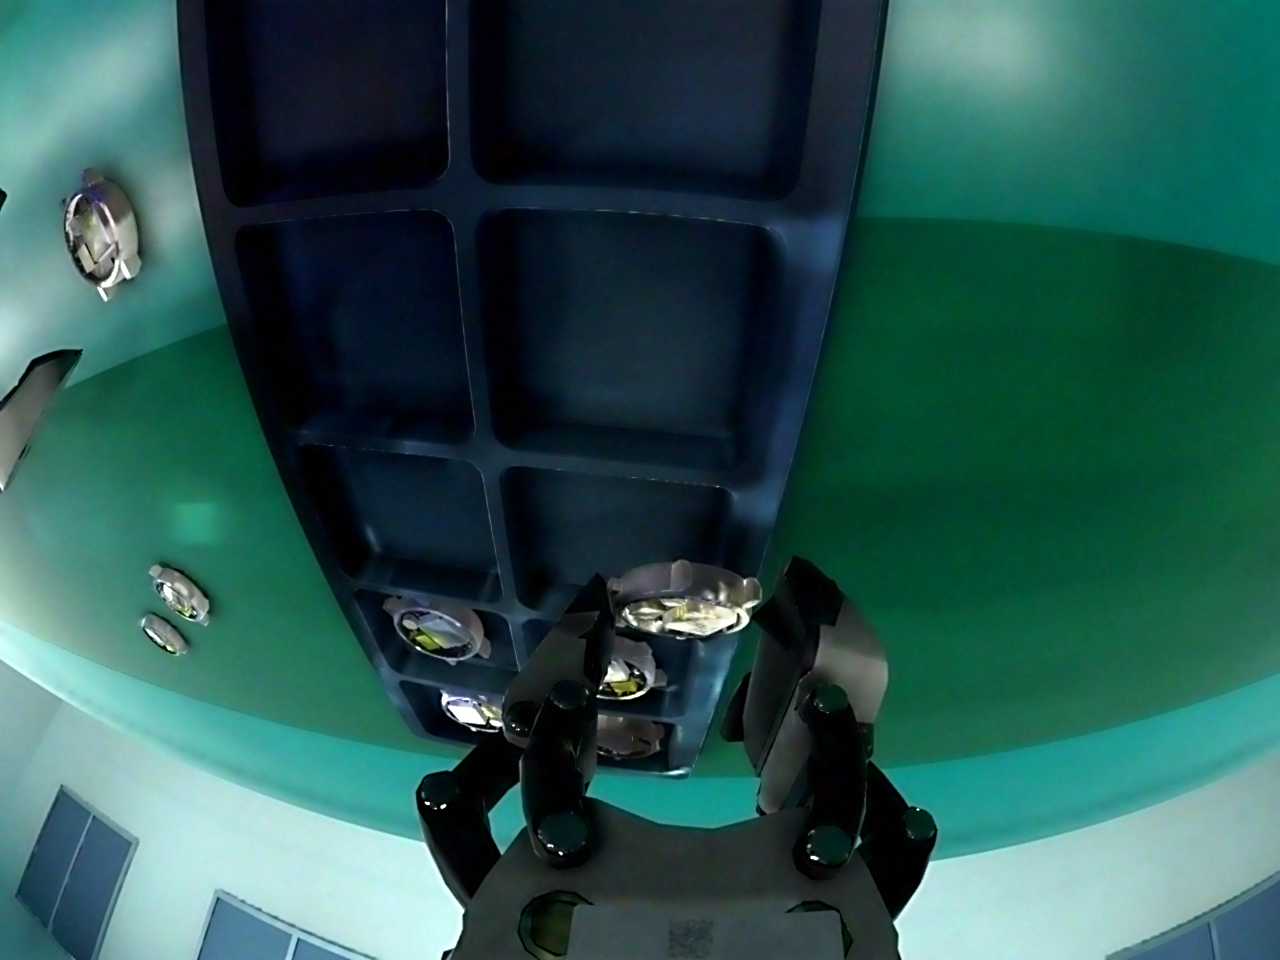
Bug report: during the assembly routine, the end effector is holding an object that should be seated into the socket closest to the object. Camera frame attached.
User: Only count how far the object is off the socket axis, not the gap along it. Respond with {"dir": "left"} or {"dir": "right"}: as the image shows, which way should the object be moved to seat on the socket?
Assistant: {"dir": "left"}

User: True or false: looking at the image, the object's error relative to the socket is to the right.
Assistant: True

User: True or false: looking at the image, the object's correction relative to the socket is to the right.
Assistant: False

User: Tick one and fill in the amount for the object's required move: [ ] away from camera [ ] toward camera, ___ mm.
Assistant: Away from camera, 3 mm

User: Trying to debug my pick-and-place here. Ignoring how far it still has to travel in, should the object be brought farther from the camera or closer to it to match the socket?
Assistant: Farther

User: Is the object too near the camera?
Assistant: Yes

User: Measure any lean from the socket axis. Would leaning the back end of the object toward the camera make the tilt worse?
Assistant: No

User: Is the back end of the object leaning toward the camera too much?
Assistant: No

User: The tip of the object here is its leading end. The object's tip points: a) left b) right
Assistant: a

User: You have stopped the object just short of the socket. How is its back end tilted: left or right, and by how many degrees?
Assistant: Right, 1.7°

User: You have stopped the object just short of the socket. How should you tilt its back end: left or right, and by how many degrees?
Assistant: Left, 1.7°
